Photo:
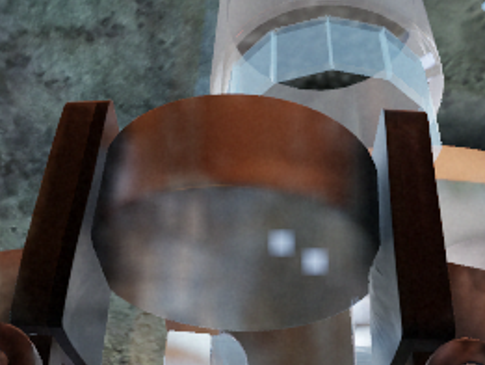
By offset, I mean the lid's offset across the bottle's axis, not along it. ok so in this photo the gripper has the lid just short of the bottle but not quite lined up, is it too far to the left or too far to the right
too far to the left

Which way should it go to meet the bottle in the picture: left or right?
Right

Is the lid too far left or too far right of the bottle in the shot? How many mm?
Left, 15 mm

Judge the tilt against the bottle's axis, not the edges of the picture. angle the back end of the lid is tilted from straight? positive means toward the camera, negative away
-6°

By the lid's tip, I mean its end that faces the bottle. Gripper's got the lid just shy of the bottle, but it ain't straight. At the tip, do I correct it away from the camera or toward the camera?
Away

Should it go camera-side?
No.
